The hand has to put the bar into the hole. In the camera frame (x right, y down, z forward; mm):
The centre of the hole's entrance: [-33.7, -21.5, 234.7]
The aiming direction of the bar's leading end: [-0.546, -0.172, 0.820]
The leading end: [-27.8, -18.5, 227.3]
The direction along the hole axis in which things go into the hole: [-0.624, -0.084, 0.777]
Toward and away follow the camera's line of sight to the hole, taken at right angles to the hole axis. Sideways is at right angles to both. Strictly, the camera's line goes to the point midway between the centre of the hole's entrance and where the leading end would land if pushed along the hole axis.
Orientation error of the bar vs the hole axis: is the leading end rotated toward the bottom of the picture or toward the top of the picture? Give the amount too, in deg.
5° up

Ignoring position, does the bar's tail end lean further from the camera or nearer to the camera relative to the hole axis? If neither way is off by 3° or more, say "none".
Nearer

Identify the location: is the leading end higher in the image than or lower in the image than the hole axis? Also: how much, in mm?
2.2 mm lower
